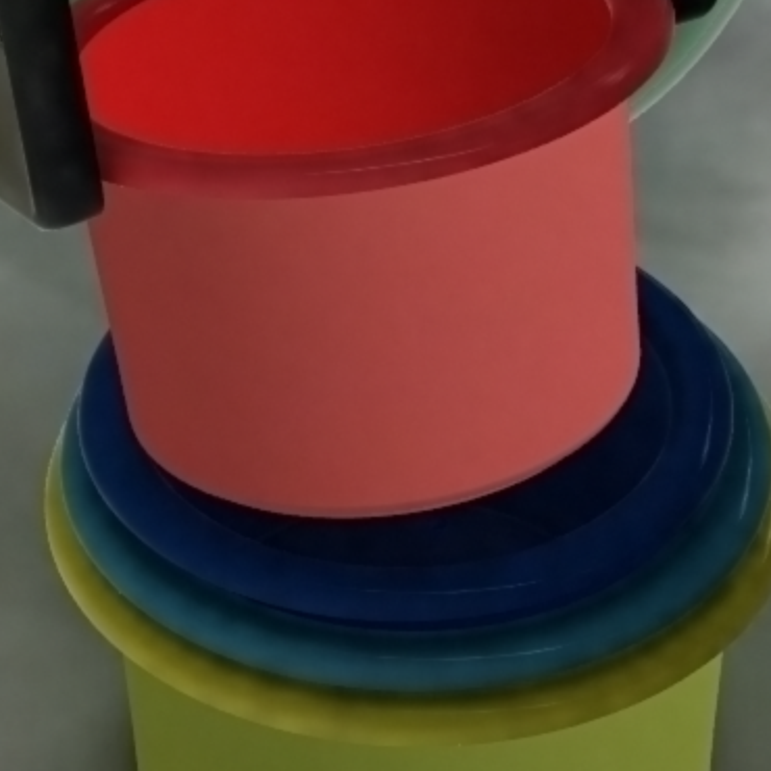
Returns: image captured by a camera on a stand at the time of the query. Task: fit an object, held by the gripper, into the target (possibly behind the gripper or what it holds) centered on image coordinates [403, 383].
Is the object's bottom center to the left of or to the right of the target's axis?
Left
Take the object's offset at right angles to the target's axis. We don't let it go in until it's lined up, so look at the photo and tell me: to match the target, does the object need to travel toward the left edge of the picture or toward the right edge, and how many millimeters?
Toward the right edge, 2.1 mm
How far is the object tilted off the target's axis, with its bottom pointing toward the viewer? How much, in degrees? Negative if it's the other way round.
8.3
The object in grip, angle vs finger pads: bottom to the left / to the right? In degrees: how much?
0.3 degrees right
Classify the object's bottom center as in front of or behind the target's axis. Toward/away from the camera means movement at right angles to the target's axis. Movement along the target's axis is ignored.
In front
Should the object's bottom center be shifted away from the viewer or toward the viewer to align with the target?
Away
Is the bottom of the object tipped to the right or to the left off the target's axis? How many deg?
5.6 degrees right
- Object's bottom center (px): (385, 394)
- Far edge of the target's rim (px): (400, 225)
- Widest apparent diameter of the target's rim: 546 px
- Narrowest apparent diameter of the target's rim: 333 px
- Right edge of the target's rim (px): (680, 379)
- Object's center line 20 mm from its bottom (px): (363, 231)
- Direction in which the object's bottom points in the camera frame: [0.13, 0.89, 0.43]
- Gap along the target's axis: 6.7 mm
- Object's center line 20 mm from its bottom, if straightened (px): (382, 244)
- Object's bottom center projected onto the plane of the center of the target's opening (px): (385, 442)
